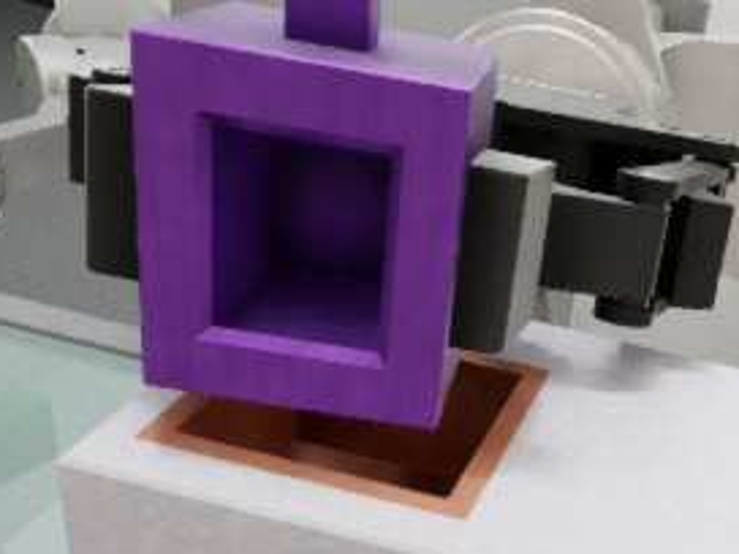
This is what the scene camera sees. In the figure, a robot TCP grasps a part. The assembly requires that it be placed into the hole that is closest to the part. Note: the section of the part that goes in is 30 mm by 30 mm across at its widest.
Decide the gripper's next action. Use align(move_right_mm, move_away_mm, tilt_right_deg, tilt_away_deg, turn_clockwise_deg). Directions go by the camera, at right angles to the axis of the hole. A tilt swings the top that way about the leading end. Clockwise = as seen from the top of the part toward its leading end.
align(4.7, -1.5, -2, -5, 10)

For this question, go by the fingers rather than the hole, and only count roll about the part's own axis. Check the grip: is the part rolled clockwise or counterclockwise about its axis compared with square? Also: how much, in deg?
Counterclockwise, 6.7 deg

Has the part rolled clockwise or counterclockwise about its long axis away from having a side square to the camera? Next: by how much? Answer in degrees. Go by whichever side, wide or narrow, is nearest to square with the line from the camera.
Clockwise, 11.8 deg

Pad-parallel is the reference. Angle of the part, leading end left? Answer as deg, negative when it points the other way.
0.2

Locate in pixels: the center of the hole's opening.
(363, 400)

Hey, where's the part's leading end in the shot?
(323, 356)

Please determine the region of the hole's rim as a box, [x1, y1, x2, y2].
[173, 320, 523, 499]

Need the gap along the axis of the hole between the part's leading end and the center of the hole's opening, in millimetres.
4.7 mm

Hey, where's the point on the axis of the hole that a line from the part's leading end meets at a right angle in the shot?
(364, 365)

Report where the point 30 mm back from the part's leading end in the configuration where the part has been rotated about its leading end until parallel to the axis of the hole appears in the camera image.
(326, 86)
